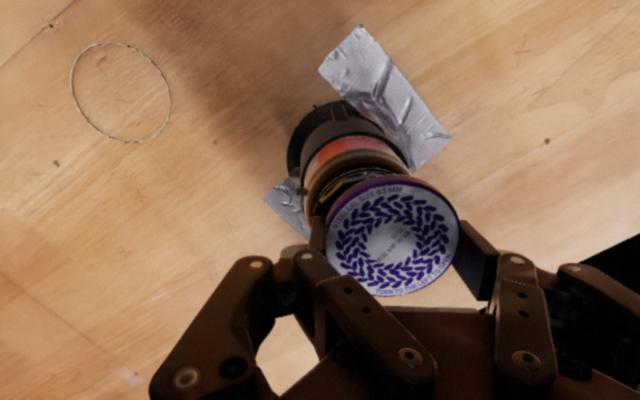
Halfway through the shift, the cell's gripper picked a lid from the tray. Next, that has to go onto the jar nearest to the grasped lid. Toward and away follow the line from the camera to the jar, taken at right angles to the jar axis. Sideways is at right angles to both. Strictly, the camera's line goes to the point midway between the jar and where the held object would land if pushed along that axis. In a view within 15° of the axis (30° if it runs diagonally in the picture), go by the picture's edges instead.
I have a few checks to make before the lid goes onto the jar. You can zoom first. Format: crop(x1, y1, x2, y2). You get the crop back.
crop(250, 90, 510, 350)
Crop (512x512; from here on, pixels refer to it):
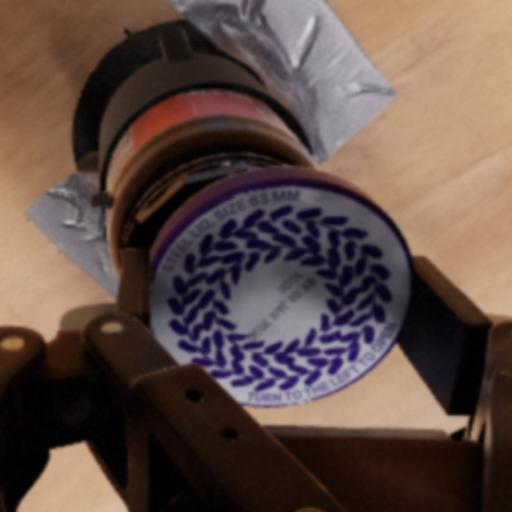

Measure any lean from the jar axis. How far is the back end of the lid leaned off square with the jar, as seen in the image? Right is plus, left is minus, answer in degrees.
-3°

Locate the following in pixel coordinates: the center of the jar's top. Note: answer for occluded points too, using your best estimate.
[236, 276]

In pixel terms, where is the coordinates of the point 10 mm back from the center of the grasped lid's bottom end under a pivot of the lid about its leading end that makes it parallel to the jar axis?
[280, 304]

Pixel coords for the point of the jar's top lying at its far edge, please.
[270, 361]

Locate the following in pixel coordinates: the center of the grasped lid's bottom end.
[271, 283]

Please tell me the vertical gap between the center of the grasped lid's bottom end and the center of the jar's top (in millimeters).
5.3 mm

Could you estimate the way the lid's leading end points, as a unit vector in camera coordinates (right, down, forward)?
[0.01, -0.44, 0.90]

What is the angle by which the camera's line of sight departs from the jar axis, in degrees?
30°

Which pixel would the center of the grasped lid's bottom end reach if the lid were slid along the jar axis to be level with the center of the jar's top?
[267, 274]
